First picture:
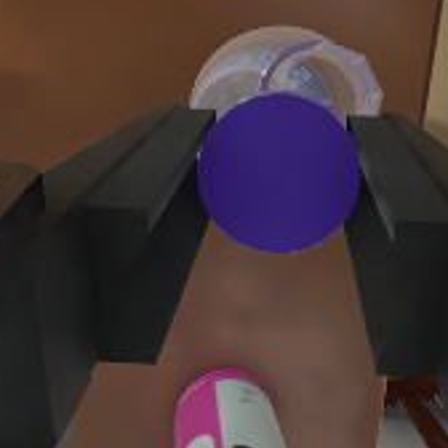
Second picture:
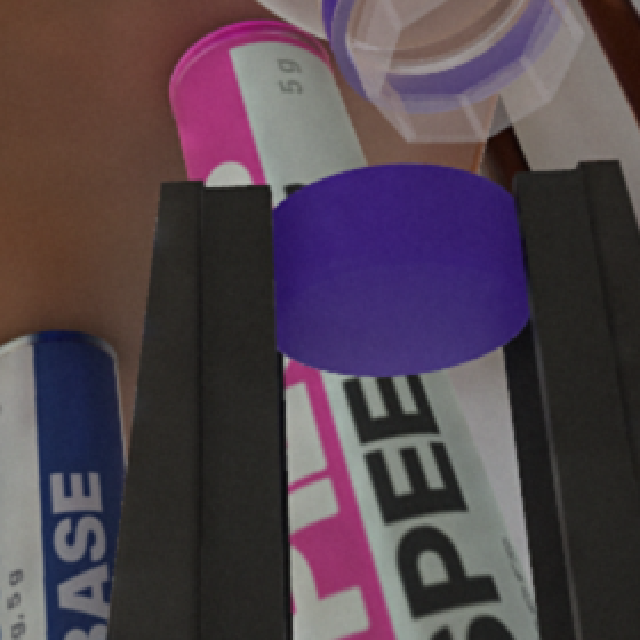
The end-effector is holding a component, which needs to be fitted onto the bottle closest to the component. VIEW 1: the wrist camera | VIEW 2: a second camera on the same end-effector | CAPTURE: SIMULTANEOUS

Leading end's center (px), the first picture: (279, 166)
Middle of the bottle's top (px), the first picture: (329, 98)
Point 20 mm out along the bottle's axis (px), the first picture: (357, 89)
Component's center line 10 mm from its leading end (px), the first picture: (278, 175)
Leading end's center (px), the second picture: (391, 239)
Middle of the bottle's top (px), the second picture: (477, 65)
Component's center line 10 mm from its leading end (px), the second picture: (398, 312)
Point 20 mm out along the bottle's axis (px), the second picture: (541, 184)
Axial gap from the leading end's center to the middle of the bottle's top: 10.3 mm
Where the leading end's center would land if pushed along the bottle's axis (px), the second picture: (368, 179)
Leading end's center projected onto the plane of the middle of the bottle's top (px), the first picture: (271, 165)
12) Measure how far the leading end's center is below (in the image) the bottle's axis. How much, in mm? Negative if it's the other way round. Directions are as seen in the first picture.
15.8
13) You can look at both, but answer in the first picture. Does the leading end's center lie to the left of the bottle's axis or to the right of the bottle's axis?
Left
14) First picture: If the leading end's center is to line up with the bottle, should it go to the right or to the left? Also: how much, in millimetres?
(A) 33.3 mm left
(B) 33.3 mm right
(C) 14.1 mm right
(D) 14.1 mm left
C
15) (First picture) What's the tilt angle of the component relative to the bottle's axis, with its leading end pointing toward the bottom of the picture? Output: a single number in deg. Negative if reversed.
-8
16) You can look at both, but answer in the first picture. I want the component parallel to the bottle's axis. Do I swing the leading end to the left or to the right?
Left
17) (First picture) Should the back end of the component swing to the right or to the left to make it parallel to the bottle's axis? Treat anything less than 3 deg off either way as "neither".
Right
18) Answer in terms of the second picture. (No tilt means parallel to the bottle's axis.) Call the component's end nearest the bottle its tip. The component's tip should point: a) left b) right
a
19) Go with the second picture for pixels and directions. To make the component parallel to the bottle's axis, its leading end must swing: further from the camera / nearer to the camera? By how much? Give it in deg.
Further, 4 deg
